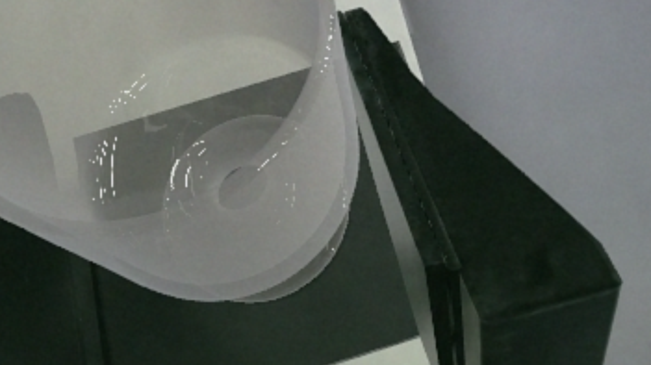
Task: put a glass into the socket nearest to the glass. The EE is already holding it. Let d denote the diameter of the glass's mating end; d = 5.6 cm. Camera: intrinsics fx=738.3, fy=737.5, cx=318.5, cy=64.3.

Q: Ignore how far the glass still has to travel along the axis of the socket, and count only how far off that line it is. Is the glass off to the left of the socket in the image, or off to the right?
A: It's off to the right.

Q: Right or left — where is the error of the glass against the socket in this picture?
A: Right

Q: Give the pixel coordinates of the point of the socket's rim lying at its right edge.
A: (347, 206)

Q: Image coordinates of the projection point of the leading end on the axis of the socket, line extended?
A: (250, 196)

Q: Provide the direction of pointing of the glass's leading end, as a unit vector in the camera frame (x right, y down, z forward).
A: [0.11, 0.43, 0.90]

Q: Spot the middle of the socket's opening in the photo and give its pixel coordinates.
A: (257, 207)

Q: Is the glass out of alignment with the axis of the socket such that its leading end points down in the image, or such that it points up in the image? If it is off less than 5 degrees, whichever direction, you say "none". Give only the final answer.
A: none

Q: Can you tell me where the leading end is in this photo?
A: (256, 206)

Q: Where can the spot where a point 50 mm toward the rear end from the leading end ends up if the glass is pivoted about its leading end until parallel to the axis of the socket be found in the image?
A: (227, 161)

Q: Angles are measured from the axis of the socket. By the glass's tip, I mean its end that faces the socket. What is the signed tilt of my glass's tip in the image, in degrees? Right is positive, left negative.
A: 3.1°

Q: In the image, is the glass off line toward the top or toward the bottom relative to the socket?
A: Toward the bottom

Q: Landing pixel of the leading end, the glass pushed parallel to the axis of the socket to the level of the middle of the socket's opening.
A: (263, 217)

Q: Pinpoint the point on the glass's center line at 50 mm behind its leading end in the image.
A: (216, 152)

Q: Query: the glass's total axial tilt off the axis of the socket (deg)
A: 4.1 degrees
